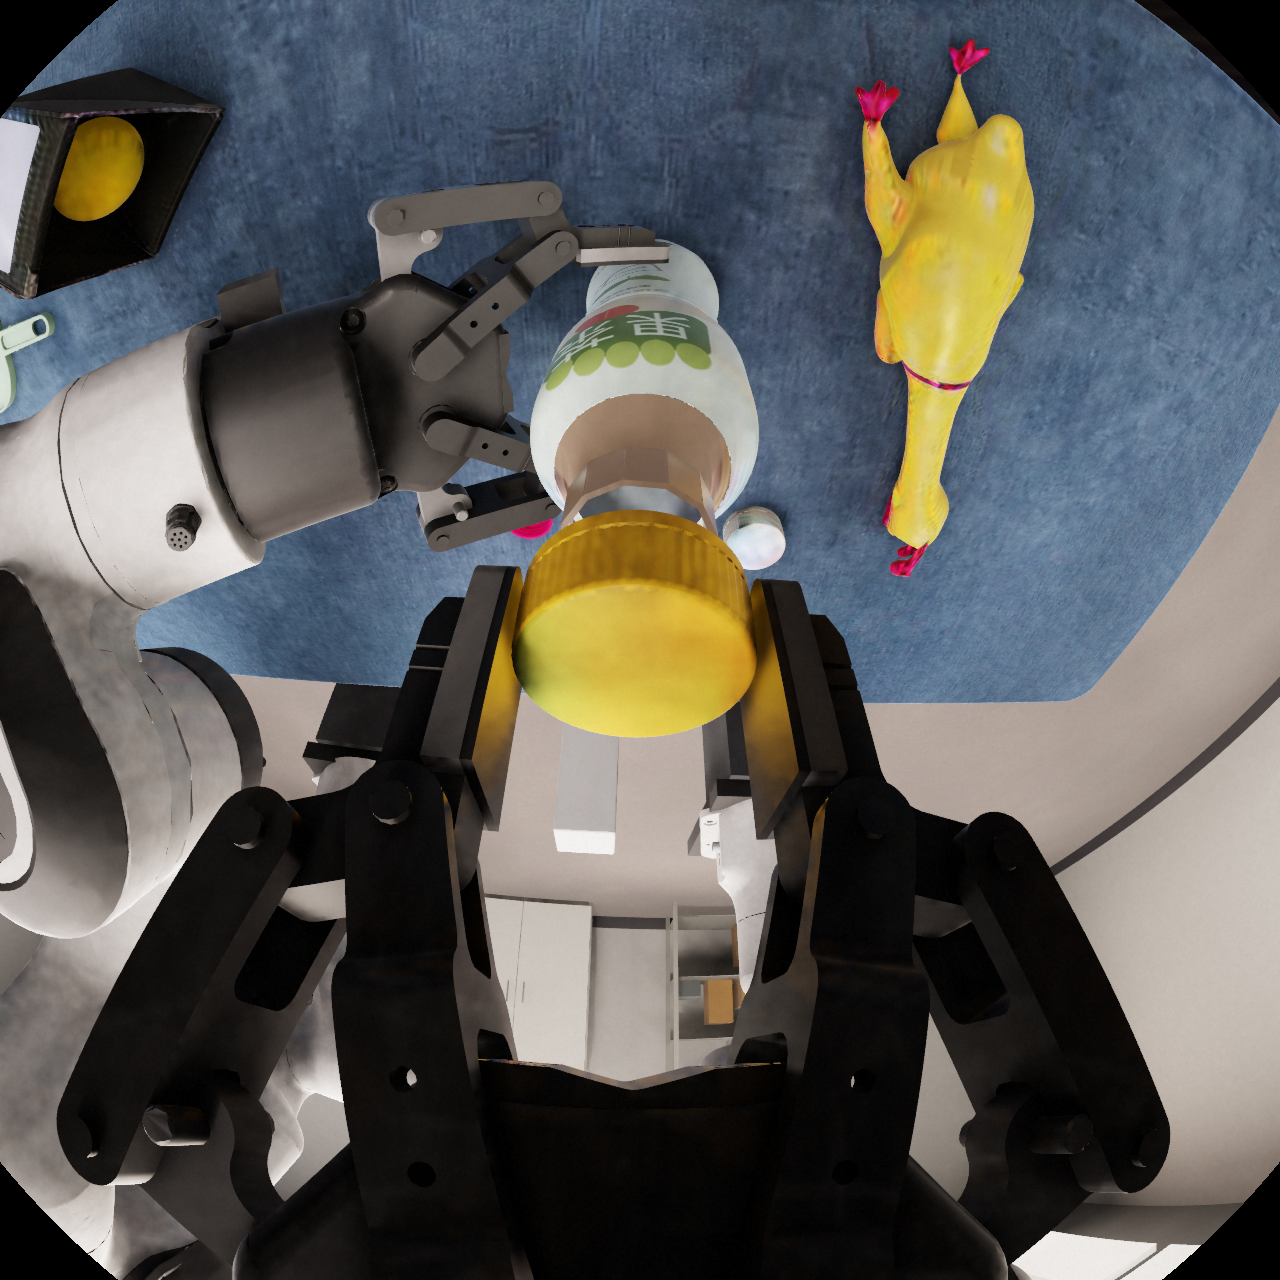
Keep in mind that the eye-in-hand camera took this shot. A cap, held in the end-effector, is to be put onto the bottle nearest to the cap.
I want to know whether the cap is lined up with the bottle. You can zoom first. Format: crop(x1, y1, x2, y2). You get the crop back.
crop(450, 340, 890, 780)
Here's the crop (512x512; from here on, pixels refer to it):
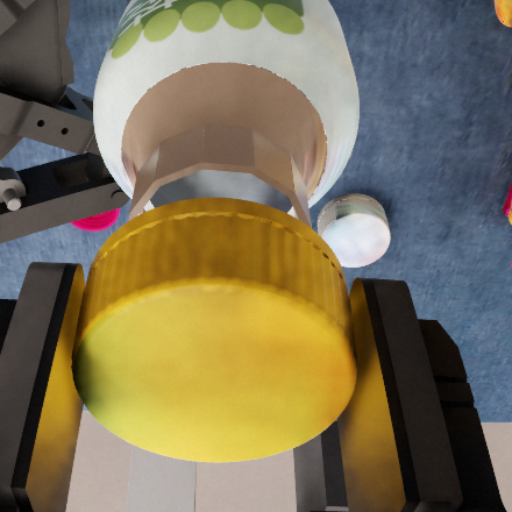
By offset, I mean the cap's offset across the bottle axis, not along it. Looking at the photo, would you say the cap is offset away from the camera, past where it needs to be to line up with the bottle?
No
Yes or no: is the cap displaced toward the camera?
Yes
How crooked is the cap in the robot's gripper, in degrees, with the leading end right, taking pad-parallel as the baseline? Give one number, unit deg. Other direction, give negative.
0
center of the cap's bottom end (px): (216, 302)
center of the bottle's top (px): (219, 240)
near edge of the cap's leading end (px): (218, 195)
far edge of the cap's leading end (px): (214, 383)
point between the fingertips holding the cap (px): (215, 341)
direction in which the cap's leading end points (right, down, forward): [0.01, -0.75, 0.66]
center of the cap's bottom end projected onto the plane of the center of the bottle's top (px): (218, 211)
